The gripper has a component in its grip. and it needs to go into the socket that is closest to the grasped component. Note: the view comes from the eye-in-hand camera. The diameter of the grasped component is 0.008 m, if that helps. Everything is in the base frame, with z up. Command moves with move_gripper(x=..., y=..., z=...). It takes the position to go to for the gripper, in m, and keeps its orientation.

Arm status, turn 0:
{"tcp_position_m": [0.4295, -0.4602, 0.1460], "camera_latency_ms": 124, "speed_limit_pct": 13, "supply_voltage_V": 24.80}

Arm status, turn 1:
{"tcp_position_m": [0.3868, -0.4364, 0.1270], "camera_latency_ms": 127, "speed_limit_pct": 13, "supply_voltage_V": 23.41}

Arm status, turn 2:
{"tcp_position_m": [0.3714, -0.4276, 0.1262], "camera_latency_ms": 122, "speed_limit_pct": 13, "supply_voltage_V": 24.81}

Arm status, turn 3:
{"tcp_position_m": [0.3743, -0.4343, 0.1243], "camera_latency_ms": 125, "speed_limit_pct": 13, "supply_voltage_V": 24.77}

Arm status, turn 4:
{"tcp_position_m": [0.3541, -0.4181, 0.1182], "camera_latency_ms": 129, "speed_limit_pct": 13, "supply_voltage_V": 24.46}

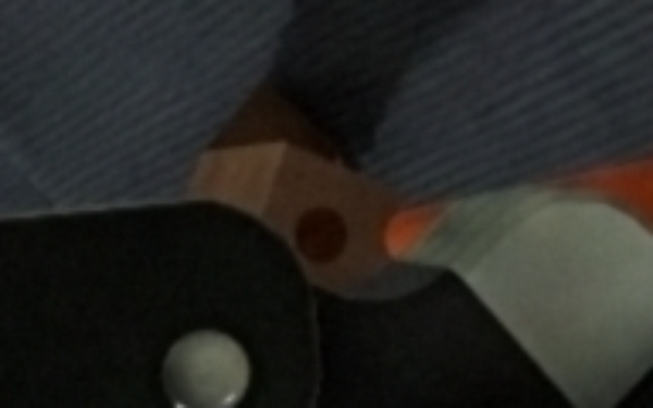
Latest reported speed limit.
13%
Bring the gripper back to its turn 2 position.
move_gripper(x=0.3714, y=-0.4276, z=0.1262)
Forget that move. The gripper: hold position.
move_gripper(x=0.3541, y=-0.4181, z=0.1182)
